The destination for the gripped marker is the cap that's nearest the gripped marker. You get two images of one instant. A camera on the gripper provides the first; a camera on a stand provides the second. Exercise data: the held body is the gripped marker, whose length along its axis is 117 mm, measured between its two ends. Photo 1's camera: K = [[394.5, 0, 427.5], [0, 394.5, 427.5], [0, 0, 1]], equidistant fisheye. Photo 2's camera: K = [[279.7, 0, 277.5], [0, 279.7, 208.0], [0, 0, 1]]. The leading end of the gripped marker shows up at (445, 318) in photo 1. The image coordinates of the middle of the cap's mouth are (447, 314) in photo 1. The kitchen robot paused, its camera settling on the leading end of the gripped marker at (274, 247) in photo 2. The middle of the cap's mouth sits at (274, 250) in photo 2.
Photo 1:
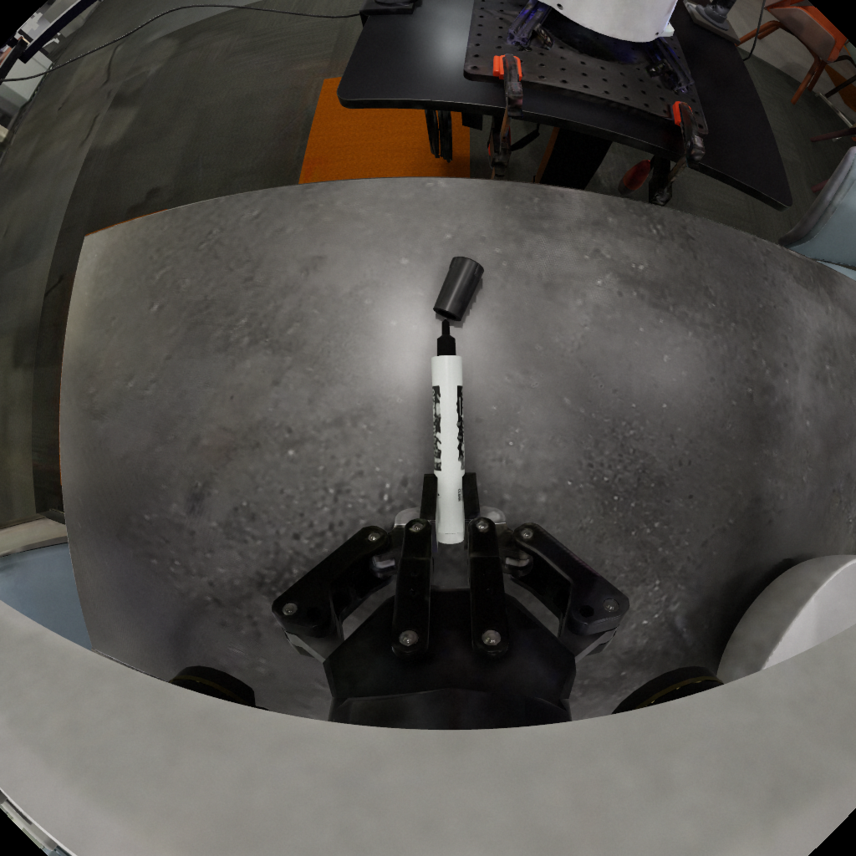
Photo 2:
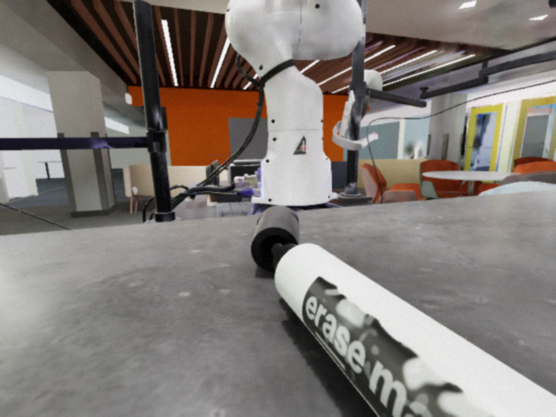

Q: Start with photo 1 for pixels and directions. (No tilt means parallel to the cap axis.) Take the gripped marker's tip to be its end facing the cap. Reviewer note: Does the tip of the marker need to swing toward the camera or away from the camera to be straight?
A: The tip needs to swing 3° toward the camera.
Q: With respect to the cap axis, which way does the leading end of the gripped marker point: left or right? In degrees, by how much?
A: left, 24°
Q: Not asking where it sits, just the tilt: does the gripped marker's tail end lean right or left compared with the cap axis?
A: right
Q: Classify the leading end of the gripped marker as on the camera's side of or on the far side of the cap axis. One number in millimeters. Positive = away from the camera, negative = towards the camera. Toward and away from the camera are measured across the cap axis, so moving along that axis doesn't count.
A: -2.0
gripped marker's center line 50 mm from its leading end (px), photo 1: (448, 413)
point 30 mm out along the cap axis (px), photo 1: (425, 365)
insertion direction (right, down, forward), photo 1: [0.39, -0.92, -0.05]
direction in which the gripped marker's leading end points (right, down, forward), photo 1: [-0.02, -1.00, -0.03]
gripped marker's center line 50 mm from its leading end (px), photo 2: (384, 345)
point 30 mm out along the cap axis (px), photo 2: (266, 296)
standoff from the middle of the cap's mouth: 2.8 mm
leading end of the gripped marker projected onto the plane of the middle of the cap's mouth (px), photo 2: (275, 244)
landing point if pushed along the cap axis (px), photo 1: (447, 313)
